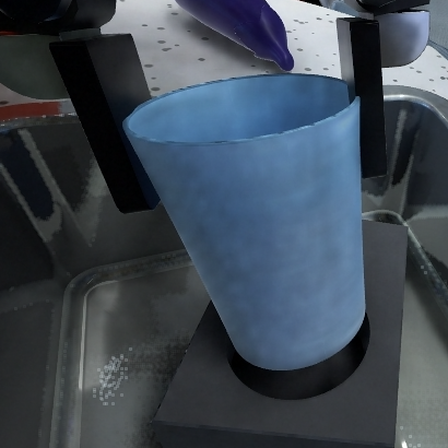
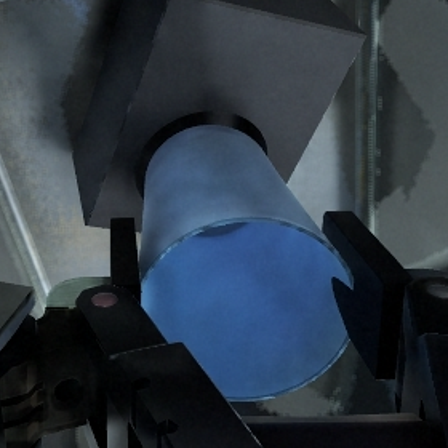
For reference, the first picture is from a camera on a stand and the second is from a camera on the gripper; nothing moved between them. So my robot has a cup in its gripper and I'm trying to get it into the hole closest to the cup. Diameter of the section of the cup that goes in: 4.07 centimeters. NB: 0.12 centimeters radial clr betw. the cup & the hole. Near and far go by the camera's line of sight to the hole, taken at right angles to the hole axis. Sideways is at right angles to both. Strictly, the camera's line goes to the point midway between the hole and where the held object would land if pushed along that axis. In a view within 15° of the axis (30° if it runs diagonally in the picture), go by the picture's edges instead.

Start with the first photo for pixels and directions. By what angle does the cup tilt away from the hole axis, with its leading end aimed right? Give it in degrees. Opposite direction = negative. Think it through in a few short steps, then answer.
Leading end at (301, 317)
50 mm back along its center line: (265, 168)
If it were straight, that would be at (303, 190)
The difference has a component of 39.8 px left
At about 4.51 px/mm, that's 39.8 / 4.51 = 8.8 mm
Its rear end leans asin(8.8 / 50) = 10° that way, so its leading end points right
Answer: +10
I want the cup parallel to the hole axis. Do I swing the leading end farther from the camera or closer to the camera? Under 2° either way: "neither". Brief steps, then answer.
If it were straight, the cup would be seen about 33° from end-on
It's seen about 46° from end-on
Its rear end leans 46 - 33 = 13° farther from the camera, so its leading end points closer to the camera
Answer: farther
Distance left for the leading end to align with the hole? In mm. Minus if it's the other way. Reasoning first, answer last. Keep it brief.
Leading end at (301, 317), hole at (300, 330)
Gap along the axis ≈ 7.0 mm
Pushed straight in, it lands at (300, 330)
Its miss has a component of 0.1 px right
Scale that way ≈ 3.35 px/mm
Offset = 0.1 / 3.35 = 0.0 mm
Answer: 0.0
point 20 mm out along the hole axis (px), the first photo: (301, 291)
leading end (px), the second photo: (207, 181)
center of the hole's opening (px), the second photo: (201, 167)
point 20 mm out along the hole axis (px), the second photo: (219, 208)
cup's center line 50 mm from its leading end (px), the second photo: (233, 273)
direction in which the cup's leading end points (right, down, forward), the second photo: [0.03, -0.37, 0.93]
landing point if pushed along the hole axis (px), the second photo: (201, 167)
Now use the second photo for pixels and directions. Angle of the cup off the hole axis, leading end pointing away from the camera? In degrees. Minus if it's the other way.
+15
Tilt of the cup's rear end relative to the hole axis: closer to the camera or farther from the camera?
closer
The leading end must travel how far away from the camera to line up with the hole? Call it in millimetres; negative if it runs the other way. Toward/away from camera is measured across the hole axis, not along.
0.0
